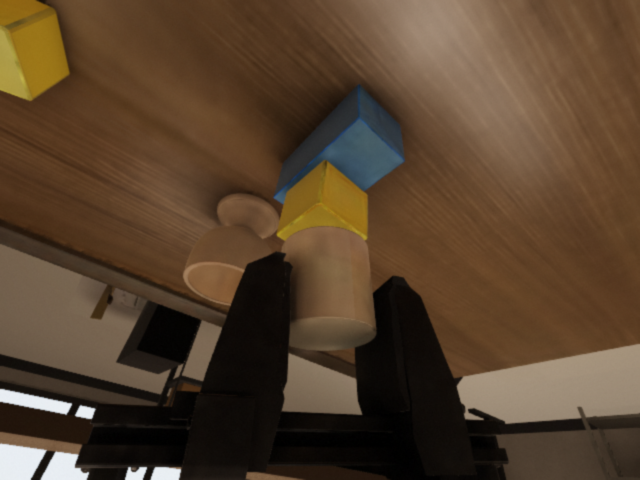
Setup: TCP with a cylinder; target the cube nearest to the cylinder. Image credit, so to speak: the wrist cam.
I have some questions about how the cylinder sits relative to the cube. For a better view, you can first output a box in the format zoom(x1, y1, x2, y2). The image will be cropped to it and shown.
zoom(160, 10, 550, 400)
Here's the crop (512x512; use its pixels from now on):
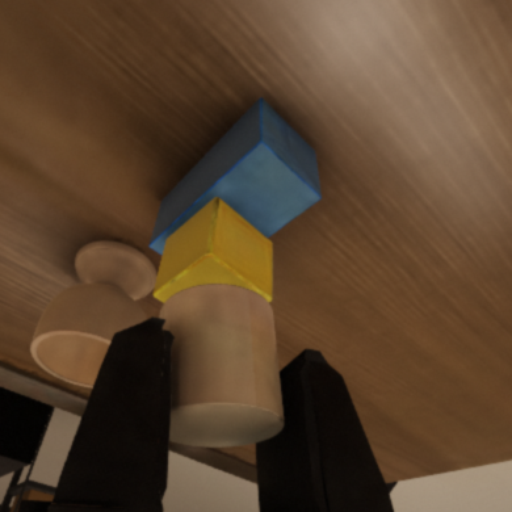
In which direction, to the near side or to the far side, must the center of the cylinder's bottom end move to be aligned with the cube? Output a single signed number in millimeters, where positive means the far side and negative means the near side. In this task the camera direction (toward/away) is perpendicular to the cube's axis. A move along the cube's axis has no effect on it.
17
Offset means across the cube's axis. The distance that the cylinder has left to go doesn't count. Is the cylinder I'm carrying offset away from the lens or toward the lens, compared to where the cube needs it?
It's offset toward the lens.
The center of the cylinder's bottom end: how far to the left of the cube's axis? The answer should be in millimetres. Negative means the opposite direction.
-2
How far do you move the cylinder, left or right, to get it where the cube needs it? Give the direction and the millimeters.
2 mm left
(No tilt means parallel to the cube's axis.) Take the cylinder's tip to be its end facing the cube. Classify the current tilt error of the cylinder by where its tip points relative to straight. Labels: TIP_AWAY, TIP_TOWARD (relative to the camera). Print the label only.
TIP_TOWARD
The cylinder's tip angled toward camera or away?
toward
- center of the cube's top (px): [211, 298]
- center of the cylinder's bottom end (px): [216, 317]
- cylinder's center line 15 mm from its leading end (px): [217, 368]
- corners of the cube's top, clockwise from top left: [150, 296], [208, 252], [274, 301], [213, 335]
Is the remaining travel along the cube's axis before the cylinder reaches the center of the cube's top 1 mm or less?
no
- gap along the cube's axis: 21 mm
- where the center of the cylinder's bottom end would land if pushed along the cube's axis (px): [222, 262]
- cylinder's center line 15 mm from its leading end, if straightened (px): [211, 365]
